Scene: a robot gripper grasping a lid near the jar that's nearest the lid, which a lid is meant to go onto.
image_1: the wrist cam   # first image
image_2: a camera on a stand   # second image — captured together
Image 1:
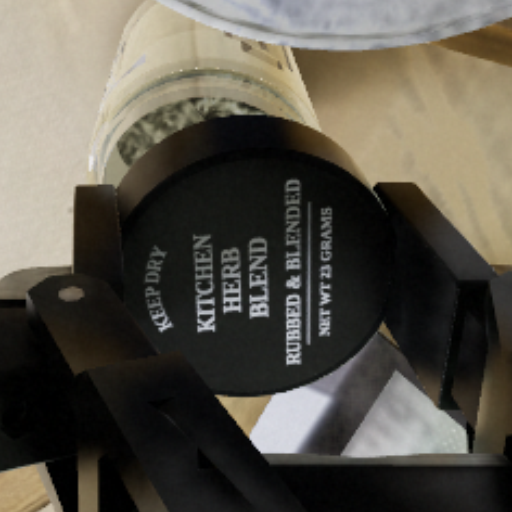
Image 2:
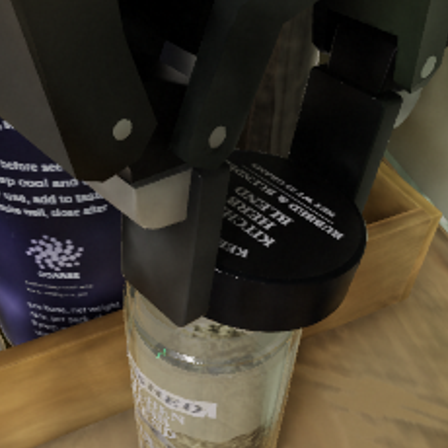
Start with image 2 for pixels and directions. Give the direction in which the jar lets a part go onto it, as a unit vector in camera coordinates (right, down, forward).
[-0.02, 0.68, 0.73]
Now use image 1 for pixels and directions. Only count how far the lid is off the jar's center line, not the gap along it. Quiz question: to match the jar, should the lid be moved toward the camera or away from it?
Toward it
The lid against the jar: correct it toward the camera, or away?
toward the camera
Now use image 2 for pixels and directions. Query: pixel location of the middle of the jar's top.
(215, 271)
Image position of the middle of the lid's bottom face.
(248, 255)
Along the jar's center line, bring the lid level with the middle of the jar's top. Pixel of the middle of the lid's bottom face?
(247, 271)
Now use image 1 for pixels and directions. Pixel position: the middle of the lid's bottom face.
(238, 239)
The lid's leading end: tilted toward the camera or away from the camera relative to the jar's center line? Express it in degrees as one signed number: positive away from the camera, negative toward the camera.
-4
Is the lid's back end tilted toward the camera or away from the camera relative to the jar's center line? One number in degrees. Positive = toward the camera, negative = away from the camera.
-4
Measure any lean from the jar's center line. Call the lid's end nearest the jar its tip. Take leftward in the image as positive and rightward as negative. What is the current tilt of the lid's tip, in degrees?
7°
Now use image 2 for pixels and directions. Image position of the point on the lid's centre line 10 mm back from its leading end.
(258, 222)
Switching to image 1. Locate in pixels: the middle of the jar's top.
(206, 200)
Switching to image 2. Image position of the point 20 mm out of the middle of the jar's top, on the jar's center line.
(219, 207)
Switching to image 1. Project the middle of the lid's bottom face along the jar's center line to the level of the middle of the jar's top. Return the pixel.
(237, 226)
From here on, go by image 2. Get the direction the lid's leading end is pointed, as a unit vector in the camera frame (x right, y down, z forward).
[-0.15, 0.70, 0.70]
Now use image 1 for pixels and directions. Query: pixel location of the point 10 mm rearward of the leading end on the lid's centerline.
(248, 268)
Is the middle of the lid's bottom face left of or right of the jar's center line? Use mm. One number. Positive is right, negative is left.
+5.3
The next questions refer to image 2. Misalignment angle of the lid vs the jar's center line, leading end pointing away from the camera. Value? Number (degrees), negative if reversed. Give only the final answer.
-3
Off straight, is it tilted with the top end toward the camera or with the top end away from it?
Top away
